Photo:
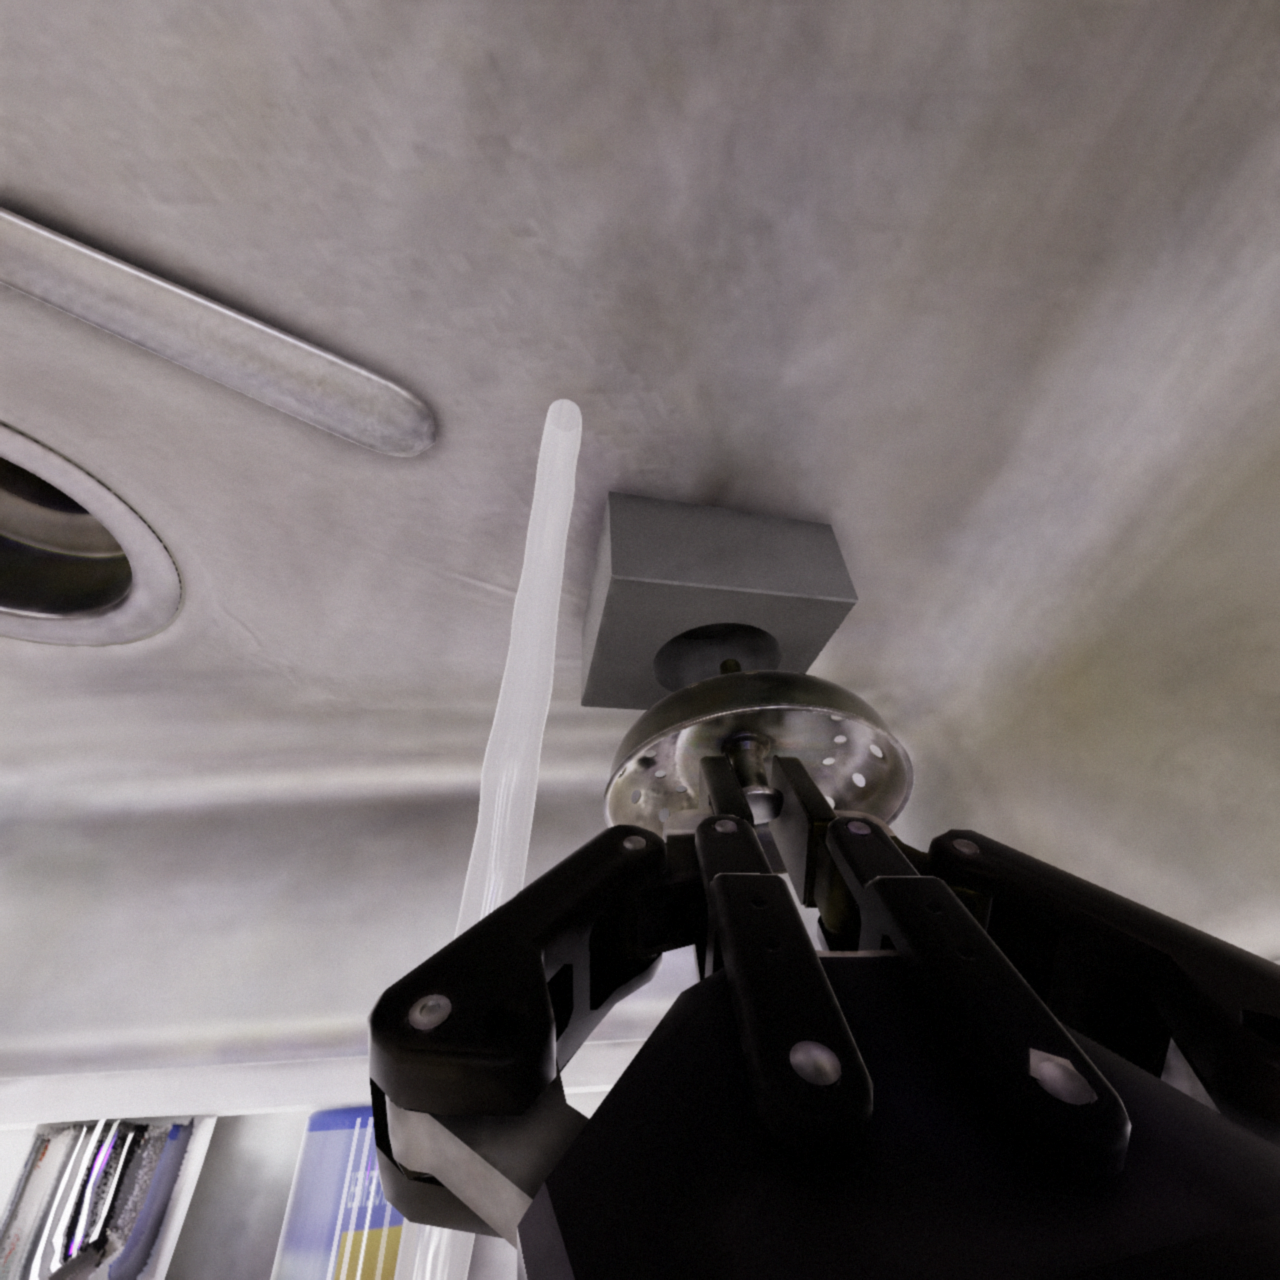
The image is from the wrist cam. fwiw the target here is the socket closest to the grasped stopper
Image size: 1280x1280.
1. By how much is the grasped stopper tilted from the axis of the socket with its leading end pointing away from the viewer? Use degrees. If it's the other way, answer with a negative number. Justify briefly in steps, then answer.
Leading end at (729, 664)
50 mm back along its center line: (754, 800)
If it were straight, that would be at (756, 815)
The difference has a component of 11.9 px toward the viewer
At about 1.43 px/mm, that's 11.9 / 1.43 = 8.3 mm
Its tail end leans asin(8.3 / 50) = 10° that way, so its leading end points away from the viewer
Answer: 10

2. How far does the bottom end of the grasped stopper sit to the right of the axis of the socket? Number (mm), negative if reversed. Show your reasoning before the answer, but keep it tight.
Leading end at (729, 664), socket at (716, 664)
Gap along the axis ≈ 0.7 mm
Pushed straight in, it lands at (729, 662)
Its miss has a component of 12.4 px to the right
Scale that way ≈ 3.14 px/mm
Offset = 12.4 / 3.14 = 3.9 mm
Answer: 3.9

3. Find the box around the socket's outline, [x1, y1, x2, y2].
[652, 623, 781, 698]

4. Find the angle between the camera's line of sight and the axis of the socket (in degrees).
55°
